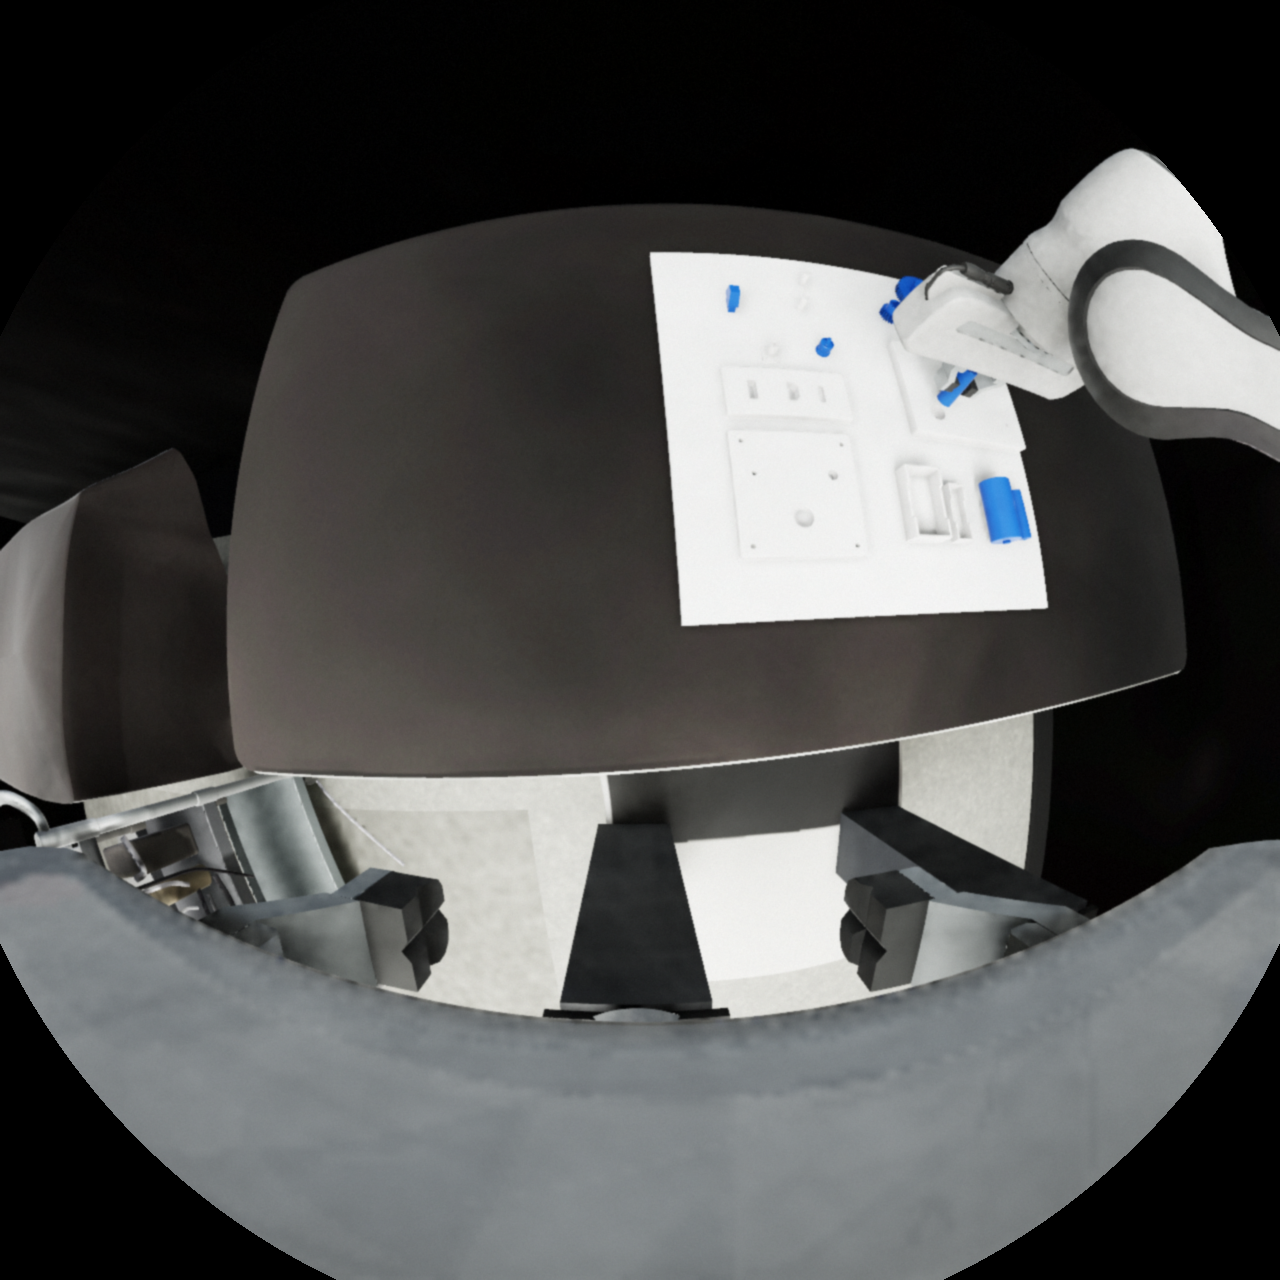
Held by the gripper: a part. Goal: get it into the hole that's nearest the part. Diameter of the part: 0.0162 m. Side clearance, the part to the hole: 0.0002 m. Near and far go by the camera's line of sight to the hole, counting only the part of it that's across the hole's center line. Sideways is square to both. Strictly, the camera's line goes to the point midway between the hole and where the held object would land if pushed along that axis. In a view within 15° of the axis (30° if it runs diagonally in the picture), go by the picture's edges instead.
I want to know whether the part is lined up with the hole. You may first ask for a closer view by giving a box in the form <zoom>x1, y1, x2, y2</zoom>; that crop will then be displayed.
<zoom>900, 340, 1000, 440</zoom>
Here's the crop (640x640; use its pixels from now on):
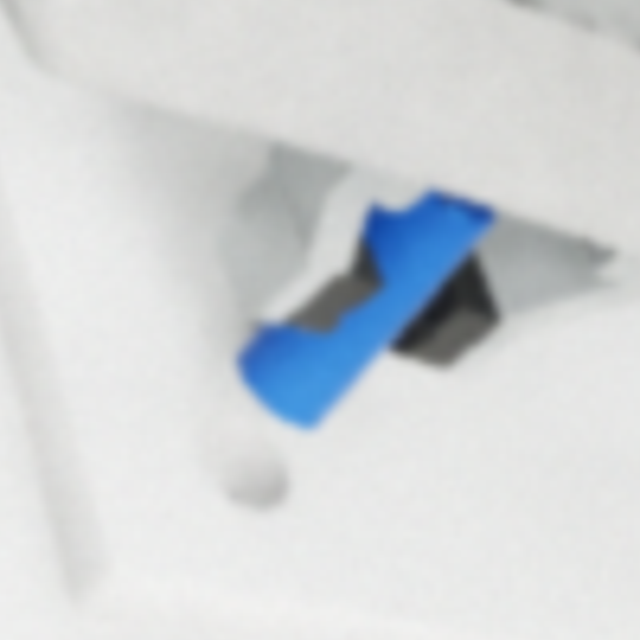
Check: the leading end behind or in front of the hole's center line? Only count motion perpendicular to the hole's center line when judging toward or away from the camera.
Behind
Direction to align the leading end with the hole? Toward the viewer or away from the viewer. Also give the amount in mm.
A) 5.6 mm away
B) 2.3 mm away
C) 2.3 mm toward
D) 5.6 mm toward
D
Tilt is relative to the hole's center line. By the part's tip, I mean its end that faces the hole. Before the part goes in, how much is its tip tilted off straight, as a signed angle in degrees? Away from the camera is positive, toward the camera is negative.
-11°
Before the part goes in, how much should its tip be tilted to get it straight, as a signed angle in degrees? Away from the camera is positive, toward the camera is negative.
+11°
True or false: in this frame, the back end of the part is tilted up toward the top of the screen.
True
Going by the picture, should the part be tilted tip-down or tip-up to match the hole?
tip-up
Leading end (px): (279, 388)
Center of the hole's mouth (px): (244, 459)
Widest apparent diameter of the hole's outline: 112 px
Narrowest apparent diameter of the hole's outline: 70 px
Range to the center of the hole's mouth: 51.3 cm
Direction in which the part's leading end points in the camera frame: [-0.08, 0.27, 0.96]
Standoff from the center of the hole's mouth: 10.8 mm
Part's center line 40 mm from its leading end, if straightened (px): (424, 263)
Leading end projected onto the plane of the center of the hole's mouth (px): (242, 420)
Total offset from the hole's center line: 7.3 mm
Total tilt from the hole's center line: 13 deg
